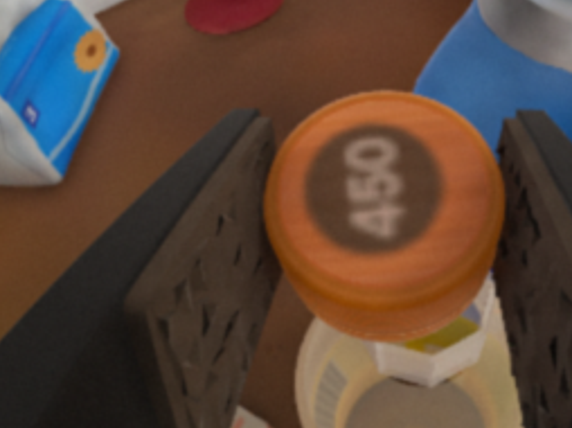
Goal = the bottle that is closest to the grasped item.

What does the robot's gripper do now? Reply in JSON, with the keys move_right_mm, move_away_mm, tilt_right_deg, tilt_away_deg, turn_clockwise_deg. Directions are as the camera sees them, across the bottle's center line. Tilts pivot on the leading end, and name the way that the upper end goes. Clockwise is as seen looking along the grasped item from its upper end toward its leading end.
{"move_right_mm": 5.9, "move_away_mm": -1.2, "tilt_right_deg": 0, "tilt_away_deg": 9, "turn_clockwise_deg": 0}
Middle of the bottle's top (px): (424, 292)
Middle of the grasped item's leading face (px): (388, 240)
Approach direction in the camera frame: [0.03, 0.60, 0.80]
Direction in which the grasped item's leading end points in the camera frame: [0.03, 0.48, 0.88]
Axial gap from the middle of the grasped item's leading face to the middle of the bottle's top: 16 mm
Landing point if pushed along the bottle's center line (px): (391, 286)
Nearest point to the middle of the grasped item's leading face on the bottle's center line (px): (427, 247)
